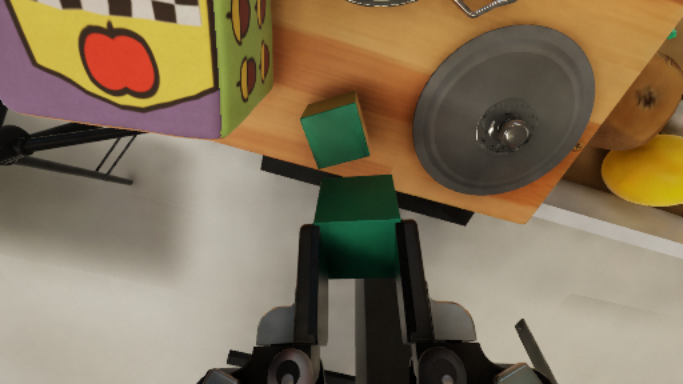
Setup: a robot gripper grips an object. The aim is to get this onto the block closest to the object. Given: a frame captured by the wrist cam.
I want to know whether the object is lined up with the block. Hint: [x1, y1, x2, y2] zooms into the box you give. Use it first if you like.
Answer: [250, 50, 510, 310]
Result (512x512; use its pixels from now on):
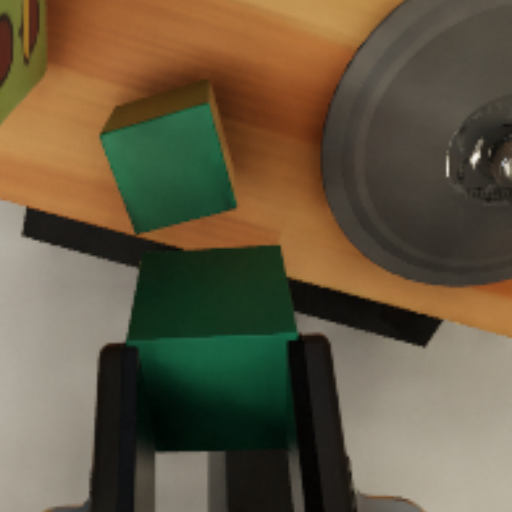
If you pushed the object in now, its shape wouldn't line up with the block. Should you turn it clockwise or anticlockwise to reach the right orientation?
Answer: Turn it anticlockwise.
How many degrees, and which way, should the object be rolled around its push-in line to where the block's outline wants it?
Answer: 11.9° counterclockwise.
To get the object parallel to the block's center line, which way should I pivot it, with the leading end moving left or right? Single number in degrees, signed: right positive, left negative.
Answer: 0.4
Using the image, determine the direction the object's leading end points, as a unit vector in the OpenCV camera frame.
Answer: [0.04, -0.55, 0.83]
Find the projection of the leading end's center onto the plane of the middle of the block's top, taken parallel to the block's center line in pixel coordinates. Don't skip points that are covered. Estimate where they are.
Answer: x=214, y=234
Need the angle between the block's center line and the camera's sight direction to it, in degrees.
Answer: 20.4
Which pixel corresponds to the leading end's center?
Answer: x=214, y=303
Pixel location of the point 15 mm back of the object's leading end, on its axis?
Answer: x=215, y=347
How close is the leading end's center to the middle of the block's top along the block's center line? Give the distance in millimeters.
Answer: 35 mm
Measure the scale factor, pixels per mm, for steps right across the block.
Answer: 3.8
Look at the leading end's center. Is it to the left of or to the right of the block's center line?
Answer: right
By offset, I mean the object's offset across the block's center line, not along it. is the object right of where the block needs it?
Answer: yes
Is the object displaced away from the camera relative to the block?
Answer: Yes
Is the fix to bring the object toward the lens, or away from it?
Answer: Toward the lens, 17 mm.
